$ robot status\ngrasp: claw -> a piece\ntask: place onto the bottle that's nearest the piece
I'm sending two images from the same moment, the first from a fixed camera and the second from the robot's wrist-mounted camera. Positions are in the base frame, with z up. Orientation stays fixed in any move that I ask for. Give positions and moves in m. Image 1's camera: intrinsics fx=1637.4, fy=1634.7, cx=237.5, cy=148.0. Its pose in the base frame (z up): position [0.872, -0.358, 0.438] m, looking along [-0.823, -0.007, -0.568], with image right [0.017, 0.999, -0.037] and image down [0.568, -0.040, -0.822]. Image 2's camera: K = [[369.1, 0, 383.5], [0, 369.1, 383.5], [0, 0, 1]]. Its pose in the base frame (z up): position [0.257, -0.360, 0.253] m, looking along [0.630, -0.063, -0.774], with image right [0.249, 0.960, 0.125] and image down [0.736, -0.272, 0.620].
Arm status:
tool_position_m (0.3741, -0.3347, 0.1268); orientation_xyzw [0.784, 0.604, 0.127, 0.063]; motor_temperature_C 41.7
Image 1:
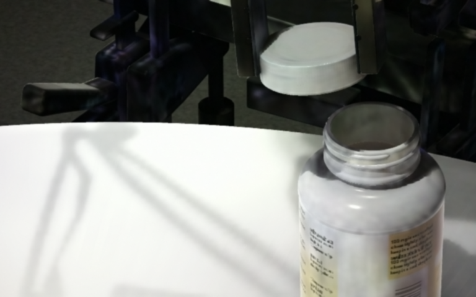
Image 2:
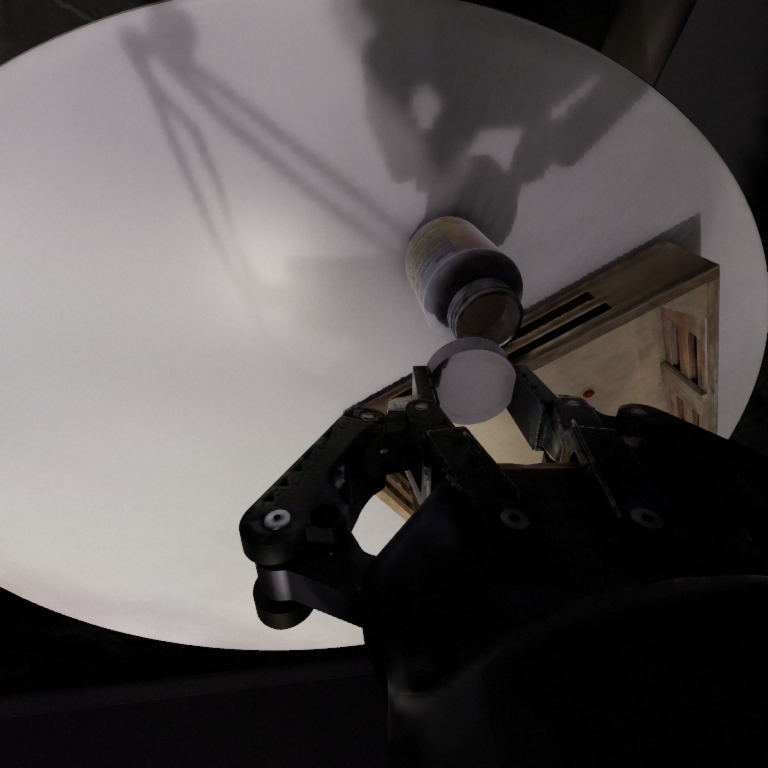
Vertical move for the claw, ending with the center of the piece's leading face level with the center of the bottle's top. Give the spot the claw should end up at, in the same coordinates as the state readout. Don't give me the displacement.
(0.3741, -0.3347, 0.0983)

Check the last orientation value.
[0.784, 0.604, 0.127, 0.063]
